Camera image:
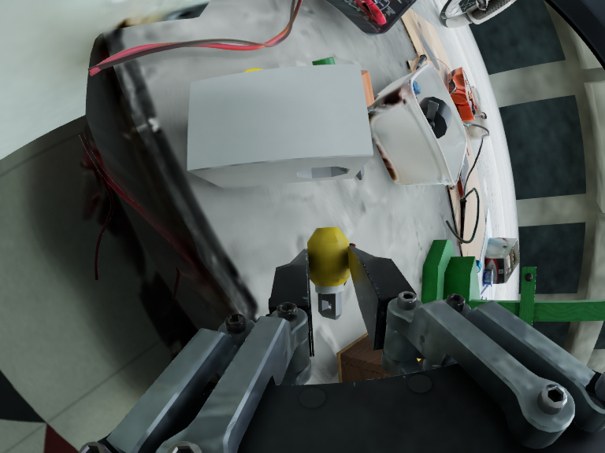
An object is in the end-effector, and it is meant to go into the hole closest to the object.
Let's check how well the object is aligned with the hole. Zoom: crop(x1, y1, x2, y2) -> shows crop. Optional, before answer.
crop(190, 110, 450, 370)
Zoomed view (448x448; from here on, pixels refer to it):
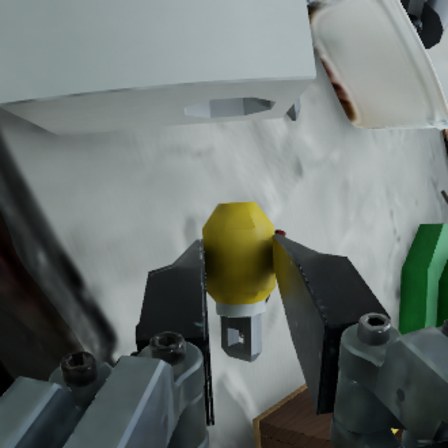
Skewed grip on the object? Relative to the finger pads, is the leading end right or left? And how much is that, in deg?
right, 1°
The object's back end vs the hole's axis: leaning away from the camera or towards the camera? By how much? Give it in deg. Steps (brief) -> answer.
If it were straight, the object would be seen about 90° from end-on
It's seen about 91° from end-on
Its back end leans 91 - 90 = 1° away from the camera, so its leading end points towards the camera
Answer: away, 1°
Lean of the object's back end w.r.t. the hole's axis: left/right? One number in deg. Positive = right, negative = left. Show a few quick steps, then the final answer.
Leading end at (236, 202)
30 mm back along its center line: (240, 305)
If it were straight, that would be at (243, 306)
The difference has a component of 3.0 px left
At about 3.46 px/mm, that's 3.0 / 3.46 = 0.9 mm
Its back end leans asin(0.9 / 30) = 2° that way, so its leading end points right
Answer: -2
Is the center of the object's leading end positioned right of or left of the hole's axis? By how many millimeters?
left, 0.1 mm
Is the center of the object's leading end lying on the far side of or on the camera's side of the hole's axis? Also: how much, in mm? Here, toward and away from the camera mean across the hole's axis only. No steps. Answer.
far side, 2.2 mm
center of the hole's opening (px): (229, 108)
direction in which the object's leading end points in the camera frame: [-0.04, -1.00, -0.01]
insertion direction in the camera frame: [-0.07, -1.00, 0.01]
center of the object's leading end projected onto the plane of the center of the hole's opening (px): (229, 109)
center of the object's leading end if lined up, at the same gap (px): (236, 201)
